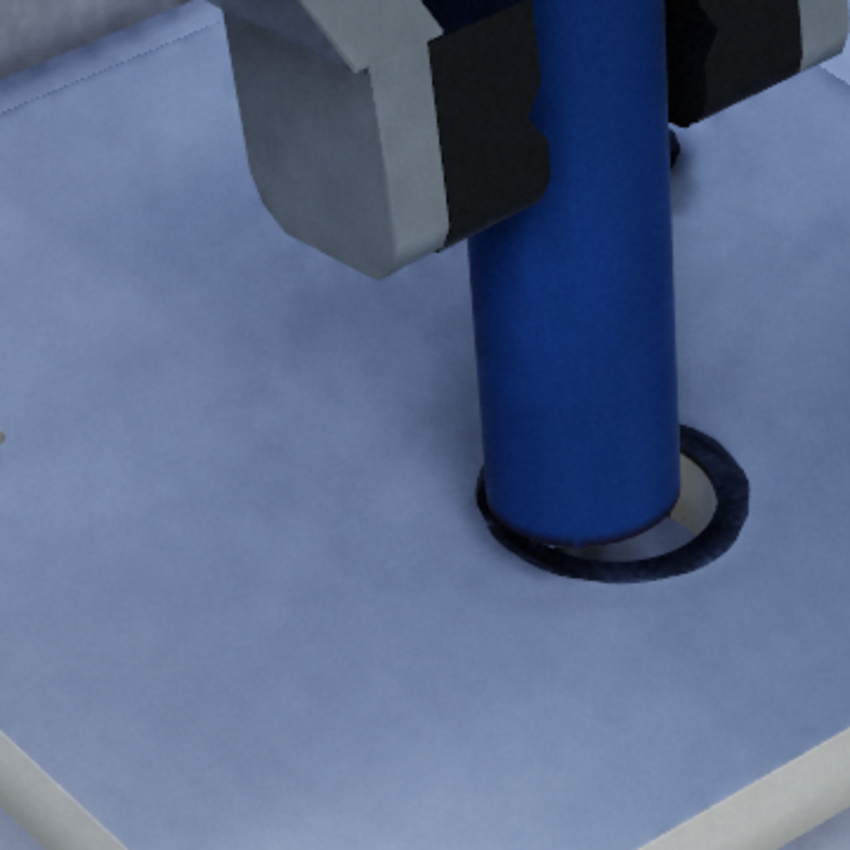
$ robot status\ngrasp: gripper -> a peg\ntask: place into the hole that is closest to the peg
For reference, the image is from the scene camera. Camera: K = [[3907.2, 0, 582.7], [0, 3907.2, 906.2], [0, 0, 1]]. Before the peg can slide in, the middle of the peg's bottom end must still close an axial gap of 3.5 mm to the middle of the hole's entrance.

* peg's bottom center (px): (583, 493)
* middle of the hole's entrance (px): (612, 494)
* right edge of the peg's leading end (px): (681, 491)
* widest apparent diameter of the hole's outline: 207 px
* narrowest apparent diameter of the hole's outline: 132 px
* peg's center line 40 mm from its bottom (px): (559, 50)
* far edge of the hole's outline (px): (614, 428)
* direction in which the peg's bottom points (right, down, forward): [0.05, 0.74, 0.67]
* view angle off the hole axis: 51°
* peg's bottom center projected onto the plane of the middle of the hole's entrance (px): (582, 528)
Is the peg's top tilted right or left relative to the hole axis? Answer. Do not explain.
left
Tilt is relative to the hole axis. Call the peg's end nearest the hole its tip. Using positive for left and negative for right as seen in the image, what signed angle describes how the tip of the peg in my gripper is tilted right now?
-4°
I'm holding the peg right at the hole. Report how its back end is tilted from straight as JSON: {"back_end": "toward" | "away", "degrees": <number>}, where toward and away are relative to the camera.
{"back_end": "away", "degrees": 3}
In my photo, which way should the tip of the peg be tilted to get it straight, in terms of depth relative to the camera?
Away from the camera
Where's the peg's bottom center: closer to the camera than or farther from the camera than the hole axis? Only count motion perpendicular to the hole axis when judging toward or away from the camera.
closer
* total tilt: 5°
